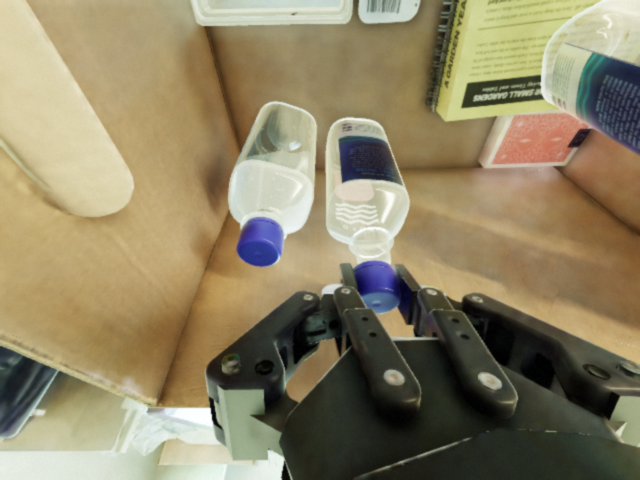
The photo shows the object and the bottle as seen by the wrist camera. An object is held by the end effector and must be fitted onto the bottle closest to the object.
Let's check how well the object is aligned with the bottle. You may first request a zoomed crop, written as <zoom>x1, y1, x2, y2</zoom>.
<zoom>340, 210, 440, 310</zoom>
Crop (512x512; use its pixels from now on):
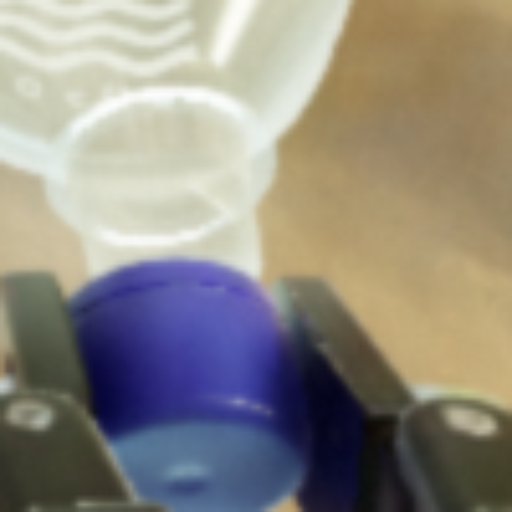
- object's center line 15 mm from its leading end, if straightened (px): x=179, y=430
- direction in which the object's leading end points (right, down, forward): [0.02, -0.71, 0.70]

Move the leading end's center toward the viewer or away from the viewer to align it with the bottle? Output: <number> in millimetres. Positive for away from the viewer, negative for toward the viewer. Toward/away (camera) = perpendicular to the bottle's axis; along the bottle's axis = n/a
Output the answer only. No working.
+6.7

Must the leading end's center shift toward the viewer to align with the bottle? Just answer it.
no
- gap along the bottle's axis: 13.3 mm
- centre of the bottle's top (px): x=175, y=272
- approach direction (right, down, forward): [0.01, -0.73, 0.69]
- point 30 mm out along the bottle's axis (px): x=209, y=468
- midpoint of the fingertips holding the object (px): x=156, y=338
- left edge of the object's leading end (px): x=49, y=341
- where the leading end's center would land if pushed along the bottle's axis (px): x=149, y=245
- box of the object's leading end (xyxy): [49, 253, 278, 391]
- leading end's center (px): x=162, y=326

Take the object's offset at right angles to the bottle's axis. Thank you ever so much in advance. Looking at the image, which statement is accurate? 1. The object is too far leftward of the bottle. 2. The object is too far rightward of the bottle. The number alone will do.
1

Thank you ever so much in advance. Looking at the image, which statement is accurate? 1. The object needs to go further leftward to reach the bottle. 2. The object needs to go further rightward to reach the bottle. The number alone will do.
2
